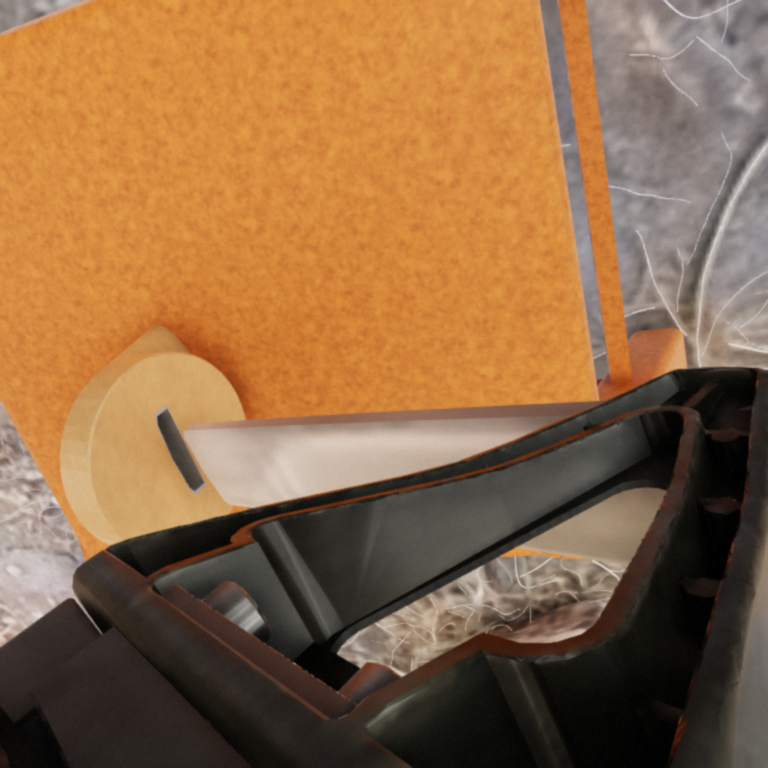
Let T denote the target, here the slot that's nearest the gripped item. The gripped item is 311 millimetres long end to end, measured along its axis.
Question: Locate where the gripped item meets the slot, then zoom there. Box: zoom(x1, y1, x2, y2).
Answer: zoom(100, 220, 560, 680)
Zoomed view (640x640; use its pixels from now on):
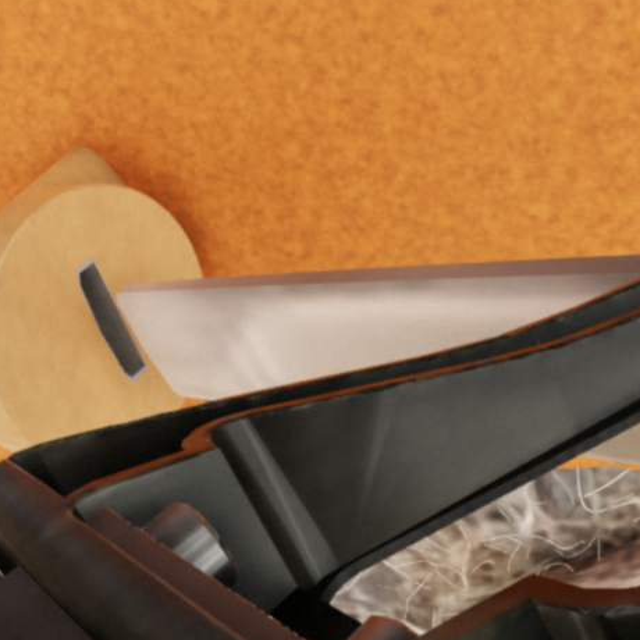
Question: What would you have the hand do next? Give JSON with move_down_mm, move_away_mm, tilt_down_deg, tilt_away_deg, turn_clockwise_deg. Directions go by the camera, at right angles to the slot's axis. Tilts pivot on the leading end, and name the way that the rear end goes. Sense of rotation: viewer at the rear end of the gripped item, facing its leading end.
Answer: {"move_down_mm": -3.7, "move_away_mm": -0.1, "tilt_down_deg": 0, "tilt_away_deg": 18, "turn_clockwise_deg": 0}
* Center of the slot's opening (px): (110, 323)
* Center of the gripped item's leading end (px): (152, 342)
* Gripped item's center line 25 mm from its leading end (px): (207, 346)
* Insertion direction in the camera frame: [-0.85, 0.01, 0.53]
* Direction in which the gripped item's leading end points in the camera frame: [-0.65, 0.06, 0.76]
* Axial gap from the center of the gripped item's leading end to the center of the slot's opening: 1.41 cm
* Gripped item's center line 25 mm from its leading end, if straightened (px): (237, 348)
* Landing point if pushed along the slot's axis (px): (109, 339)
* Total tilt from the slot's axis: 18°
